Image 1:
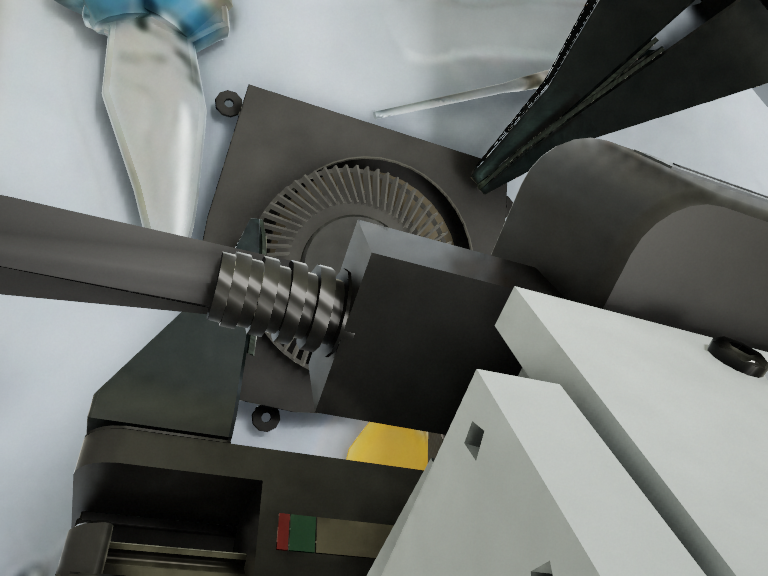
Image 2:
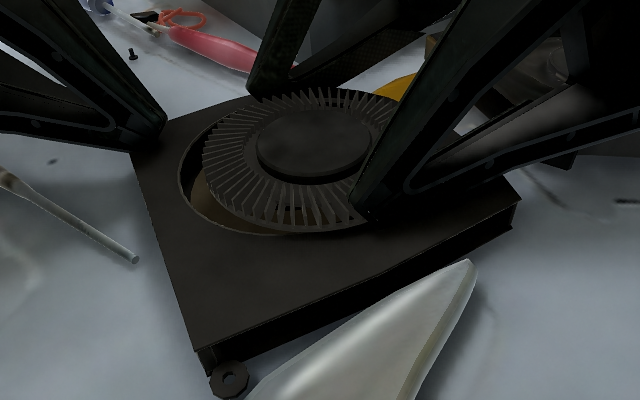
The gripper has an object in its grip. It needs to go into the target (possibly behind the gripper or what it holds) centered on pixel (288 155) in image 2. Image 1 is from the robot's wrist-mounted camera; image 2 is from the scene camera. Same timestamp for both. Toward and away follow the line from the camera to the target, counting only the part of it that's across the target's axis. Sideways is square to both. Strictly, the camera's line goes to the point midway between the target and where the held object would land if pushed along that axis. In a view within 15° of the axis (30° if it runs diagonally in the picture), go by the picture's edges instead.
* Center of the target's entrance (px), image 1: (376, 260)
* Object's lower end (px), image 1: (353, 272)
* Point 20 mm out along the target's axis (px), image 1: (398, 248)
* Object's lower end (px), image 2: (314, 154)
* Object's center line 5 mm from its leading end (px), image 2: (313, 139)
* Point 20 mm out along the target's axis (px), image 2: (279, 91)
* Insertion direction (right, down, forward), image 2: [0.06, 0.73, 0.68]
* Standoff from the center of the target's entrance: 0.22 cm
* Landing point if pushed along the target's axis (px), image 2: (315, 161)
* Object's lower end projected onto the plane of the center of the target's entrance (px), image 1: (351, 273)

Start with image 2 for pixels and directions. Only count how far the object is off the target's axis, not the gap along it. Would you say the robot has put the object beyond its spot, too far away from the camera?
No

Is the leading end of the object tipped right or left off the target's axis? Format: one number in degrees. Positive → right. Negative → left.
-0.8

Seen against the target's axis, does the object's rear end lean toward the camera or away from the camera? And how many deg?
1.3° away

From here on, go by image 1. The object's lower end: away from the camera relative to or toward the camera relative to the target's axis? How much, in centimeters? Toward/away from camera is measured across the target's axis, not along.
0.83 cm toward

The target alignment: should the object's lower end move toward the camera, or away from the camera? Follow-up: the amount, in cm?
0.83 cm away
